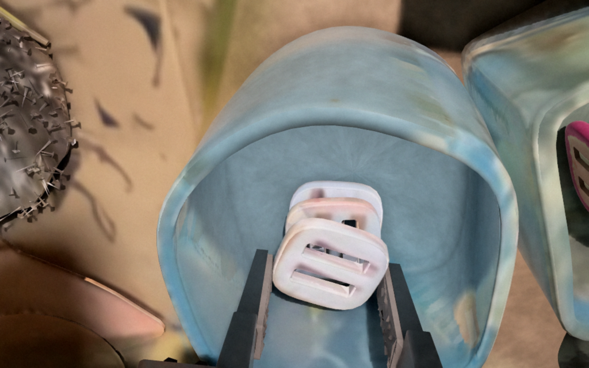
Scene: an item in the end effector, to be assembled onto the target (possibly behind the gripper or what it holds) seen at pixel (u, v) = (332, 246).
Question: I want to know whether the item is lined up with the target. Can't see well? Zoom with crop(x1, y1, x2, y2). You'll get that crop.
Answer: crop(200, 160, 400, 360)
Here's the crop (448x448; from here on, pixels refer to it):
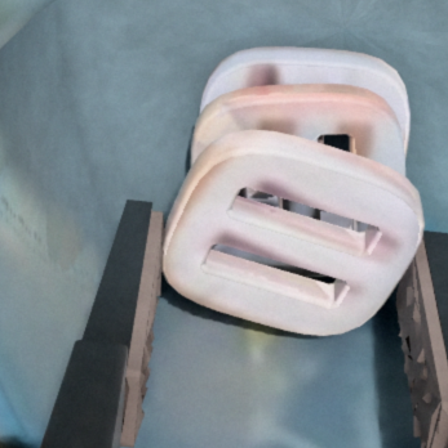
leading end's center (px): [289, 225]
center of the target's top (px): [297, 194]
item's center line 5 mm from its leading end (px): [289, 246]
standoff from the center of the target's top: 12.9 mm
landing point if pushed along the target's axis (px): [289, 181]

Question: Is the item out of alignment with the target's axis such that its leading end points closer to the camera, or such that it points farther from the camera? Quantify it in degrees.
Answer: 5° closer

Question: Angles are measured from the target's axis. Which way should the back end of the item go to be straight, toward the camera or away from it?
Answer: Toward the camera, by 5°.

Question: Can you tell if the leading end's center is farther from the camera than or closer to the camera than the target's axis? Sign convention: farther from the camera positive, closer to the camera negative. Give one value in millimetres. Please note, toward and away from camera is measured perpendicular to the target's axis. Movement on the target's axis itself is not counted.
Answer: -3.1

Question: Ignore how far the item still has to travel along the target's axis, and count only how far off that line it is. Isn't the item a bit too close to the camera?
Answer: Yes

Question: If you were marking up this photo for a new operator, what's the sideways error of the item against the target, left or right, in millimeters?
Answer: Left, 1.4 mm
